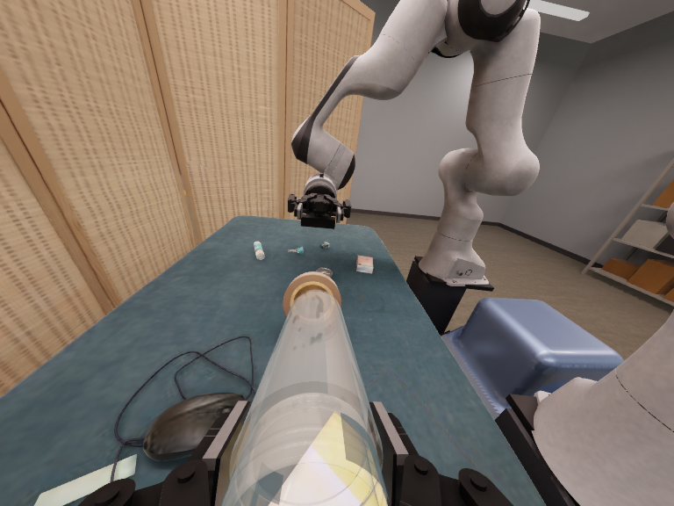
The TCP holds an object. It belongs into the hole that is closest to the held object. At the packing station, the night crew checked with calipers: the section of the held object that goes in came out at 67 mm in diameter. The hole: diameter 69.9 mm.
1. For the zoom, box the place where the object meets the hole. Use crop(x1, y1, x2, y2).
crop(120, 96, 530, 506)
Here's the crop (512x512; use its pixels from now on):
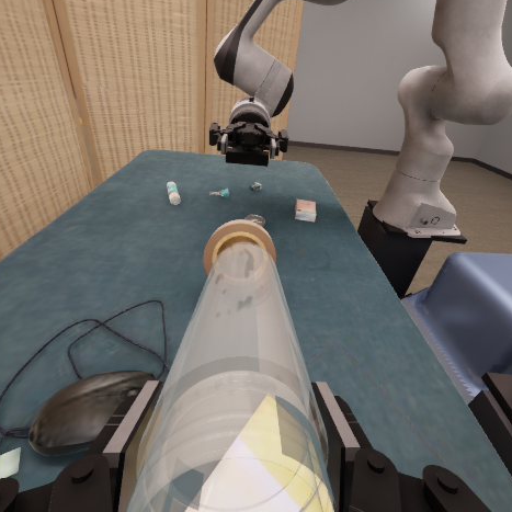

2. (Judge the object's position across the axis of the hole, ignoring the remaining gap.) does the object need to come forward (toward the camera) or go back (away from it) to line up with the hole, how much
back, 21 mm

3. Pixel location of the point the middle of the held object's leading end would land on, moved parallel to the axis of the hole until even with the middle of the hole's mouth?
(245, 245)

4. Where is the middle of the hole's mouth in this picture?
(240, 258)

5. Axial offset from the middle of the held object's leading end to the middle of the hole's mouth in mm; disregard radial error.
Can't tell exactly at this size: probably 88 to 127 mm. A closer look would settle it.

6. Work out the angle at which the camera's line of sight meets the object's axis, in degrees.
22.2

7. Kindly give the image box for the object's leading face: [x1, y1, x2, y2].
[211, 241, 275, 303]

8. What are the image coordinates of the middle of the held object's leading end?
(244, 272)
